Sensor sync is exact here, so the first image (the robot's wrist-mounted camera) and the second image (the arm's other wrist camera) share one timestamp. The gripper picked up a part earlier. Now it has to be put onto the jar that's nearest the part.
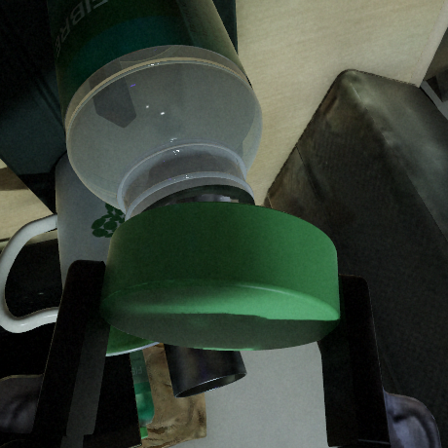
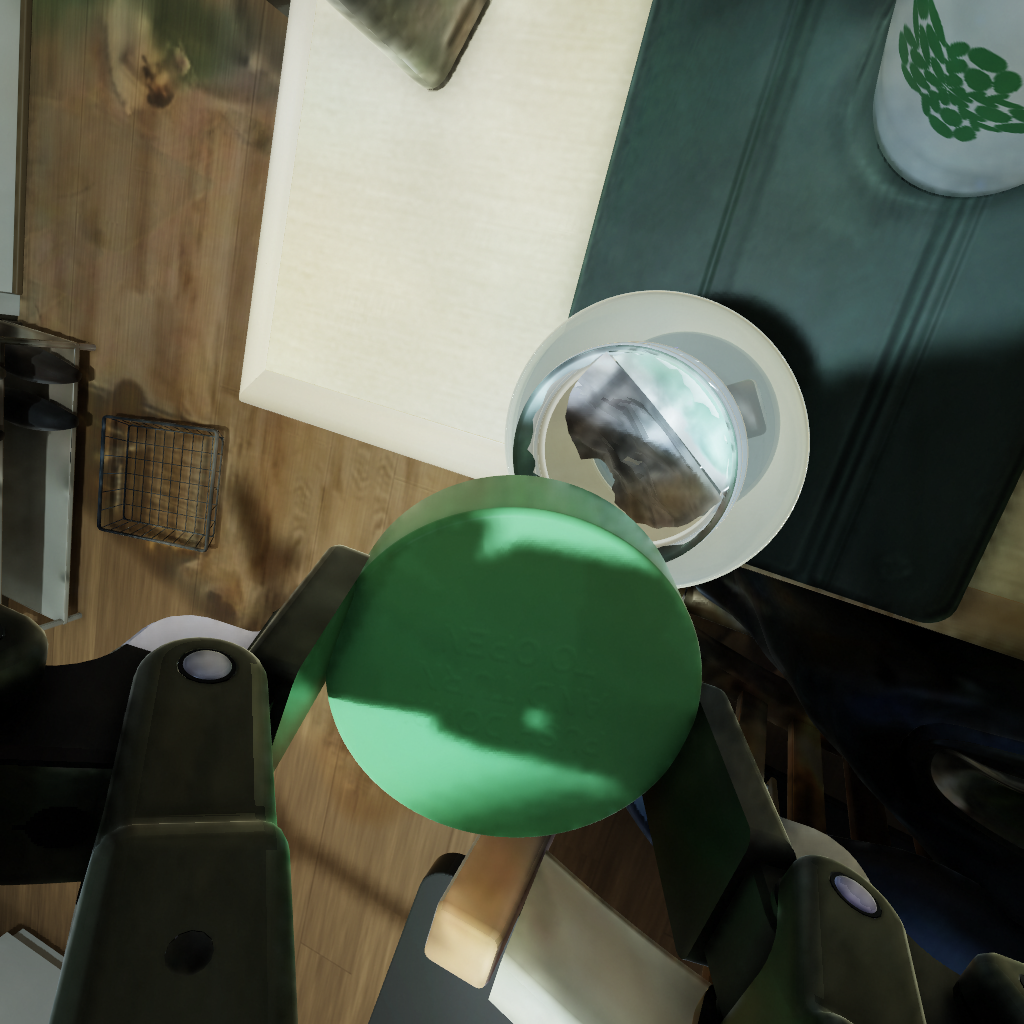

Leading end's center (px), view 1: [223, 260]
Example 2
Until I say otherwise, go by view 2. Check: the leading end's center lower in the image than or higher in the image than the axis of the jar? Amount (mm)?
Lower, 30 mm
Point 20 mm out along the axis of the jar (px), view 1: [209, 273]
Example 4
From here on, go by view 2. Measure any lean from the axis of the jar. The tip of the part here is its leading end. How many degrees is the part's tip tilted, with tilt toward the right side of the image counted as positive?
-18°
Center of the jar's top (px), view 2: [618, 460]
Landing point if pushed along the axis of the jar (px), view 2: [558, 587]
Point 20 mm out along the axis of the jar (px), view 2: [599, 470]
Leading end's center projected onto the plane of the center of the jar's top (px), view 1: [195, 174]
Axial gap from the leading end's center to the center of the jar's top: 30 mm
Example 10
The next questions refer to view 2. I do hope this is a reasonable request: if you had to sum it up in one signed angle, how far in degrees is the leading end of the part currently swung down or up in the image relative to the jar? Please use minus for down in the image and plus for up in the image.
+7°
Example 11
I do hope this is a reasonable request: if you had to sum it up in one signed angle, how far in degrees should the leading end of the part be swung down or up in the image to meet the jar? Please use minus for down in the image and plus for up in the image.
-7°
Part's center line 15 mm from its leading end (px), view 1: [220, 313]
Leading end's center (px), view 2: [514, 633]
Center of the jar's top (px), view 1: [194, 226]
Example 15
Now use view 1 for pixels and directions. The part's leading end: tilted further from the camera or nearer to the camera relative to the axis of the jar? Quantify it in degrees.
Further, 3 degrees
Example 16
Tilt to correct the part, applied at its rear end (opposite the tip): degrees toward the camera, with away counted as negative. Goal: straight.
-3°
